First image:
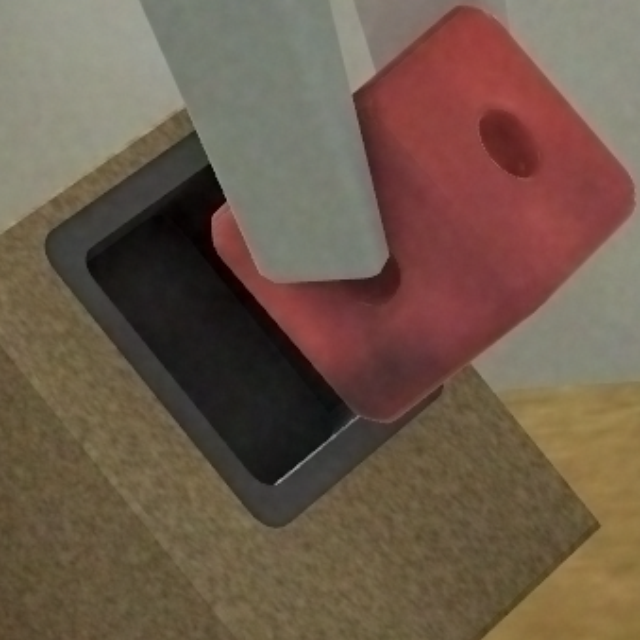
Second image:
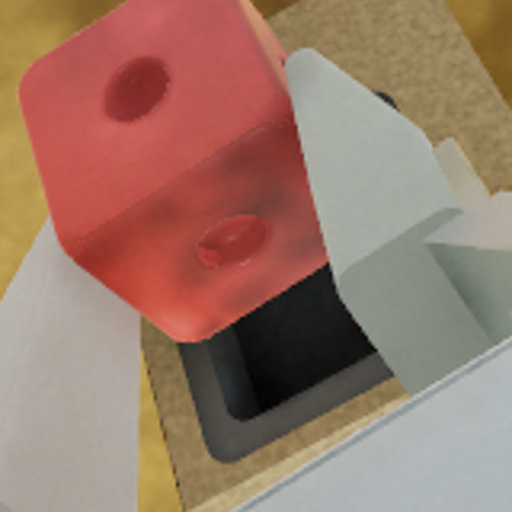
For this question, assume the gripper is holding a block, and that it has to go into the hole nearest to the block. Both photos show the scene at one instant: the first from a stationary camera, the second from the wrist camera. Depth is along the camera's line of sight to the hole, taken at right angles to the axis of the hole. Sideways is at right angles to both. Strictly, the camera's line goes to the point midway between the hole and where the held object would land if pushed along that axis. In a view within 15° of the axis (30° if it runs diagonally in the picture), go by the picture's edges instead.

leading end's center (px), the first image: [340, 282]
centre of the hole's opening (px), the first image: [249, 315]
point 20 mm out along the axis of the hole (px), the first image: [345, 235]
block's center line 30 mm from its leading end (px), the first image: [494, 156]
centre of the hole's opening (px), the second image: [305, 263]
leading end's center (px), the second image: [250, 206]
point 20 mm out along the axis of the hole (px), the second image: [249, 200]
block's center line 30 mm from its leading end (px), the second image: [146, 100]
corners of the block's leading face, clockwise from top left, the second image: [129, 185], [305, 73], [389, 231], [189, 356]
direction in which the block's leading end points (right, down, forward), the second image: [0.42, 0.57, 0.70]
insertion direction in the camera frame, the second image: [0.40, 0.58, 0.71]
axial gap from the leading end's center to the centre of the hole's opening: 13.4 mm
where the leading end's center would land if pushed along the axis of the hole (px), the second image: [287, 247]
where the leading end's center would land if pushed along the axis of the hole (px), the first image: [276, 335]

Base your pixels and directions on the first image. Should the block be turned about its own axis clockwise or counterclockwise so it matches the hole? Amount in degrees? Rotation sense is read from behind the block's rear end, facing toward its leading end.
clockwise, 3°

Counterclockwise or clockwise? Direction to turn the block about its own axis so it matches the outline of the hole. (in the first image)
clockwise

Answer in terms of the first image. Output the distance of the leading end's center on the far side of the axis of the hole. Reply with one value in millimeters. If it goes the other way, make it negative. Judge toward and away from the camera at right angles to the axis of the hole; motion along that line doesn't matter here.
1.6

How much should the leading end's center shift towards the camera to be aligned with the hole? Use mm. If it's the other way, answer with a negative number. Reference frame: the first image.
1.6

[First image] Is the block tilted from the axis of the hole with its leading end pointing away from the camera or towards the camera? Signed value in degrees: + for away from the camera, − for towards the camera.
-1
